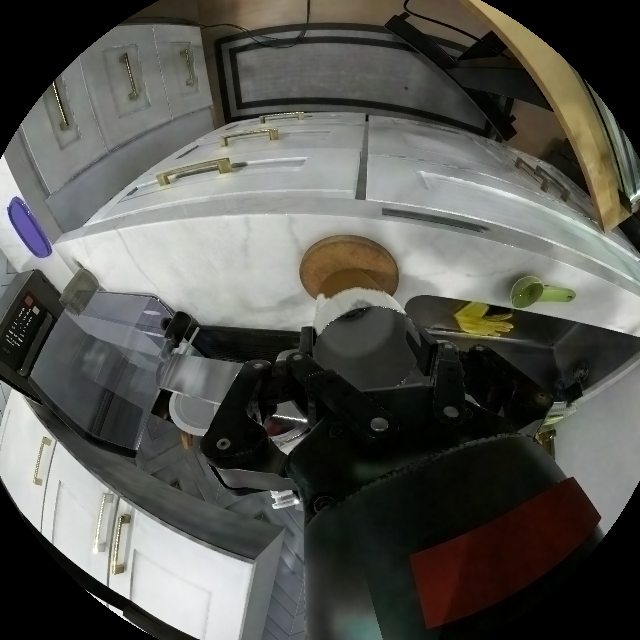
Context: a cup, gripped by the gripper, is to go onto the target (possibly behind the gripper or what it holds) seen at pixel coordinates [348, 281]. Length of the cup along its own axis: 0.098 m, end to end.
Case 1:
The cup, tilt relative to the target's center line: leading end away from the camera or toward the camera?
away
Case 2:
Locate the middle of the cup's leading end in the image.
[346, 295]
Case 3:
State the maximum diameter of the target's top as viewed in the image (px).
100 px
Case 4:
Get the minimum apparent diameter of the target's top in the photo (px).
71 px
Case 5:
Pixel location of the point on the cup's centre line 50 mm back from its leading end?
[355, 320]
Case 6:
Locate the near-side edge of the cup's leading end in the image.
[347, 270]
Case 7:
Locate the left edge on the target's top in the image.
[299, 275]
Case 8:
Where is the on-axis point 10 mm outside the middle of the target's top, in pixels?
[347, 288]
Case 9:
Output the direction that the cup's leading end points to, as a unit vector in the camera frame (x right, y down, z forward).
[-0.04, -0.47, 0.88]
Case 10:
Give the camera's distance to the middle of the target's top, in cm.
24.5 cm
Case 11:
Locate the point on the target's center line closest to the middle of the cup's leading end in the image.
[346, 295]
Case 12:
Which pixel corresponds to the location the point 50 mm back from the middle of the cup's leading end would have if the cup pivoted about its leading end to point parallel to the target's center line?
[340, 340]
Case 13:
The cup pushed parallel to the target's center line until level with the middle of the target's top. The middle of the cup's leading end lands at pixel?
[348, 281]
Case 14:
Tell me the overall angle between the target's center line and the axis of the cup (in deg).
29 degrees
